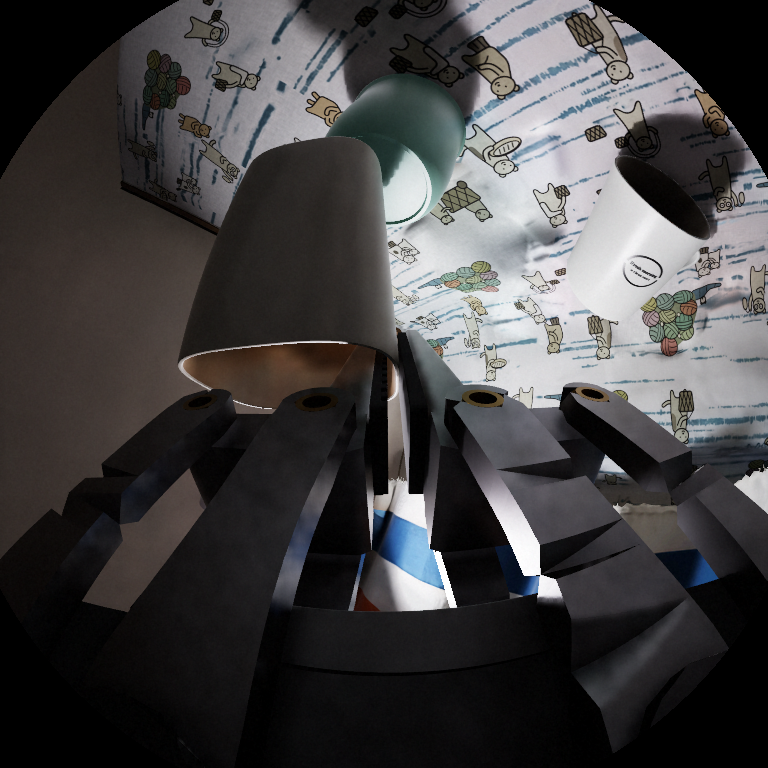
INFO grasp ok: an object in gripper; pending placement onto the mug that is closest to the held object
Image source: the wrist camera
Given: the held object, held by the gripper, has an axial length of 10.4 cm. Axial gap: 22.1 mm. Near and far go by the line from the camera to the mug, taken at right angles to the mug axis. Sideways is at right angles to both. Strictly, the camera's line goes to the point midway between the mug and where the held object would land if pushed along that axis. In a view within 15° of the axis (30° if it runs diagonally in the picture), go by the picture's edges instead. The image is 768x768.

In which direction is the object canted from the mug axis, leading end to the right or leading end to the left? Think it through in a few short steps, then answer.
Leading end at [318, 191]
50 mm back along its center line: [307, 261]
If it were straight, that would be at [273, 262]
The difference has a component of 30.3 px to the right
At about 2.29 px/mm, that's 30.3 / 2.29 = 13.2 mm
Its rear end leans asin(13.2 / 50) = 15° that way, so its leading end points to the left
=> left
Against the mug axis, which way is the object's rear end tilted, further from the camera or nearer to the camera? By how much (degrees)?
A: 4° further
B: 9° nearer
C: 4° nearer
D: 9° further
B
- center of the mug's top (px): [374, 184]
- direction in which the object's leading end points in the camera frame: [-0.04, -0.96, 0.29]
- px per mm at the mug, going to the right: 1.8
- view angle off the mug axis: 39°
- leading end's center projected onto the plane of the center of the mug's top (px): [333, 169]
